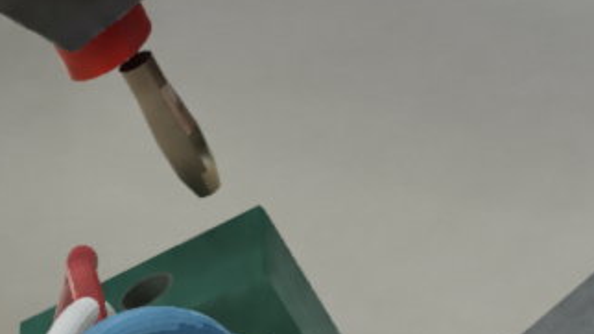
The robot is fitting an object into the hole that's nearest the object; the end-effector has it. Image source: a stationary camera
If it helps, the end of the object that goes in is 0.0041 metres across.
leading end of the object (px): (209, 190)
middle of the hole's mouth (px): (145, 291)
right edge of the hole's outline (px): (169, 277)
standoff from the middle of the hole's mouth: 4.5 mm
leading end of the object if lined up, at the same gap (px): (121, 253)
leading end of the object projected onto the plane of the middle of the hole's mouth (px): (232, 228)
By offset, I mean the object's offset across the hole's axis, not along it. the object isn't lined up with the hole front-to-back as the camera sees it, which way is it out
back, away from the camera
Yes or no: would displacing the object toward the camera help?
Yes
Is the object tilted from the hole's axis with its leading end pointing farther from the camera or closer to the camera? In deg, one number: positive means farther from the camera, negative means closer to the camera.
-1
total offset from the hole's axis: 9.9 mm
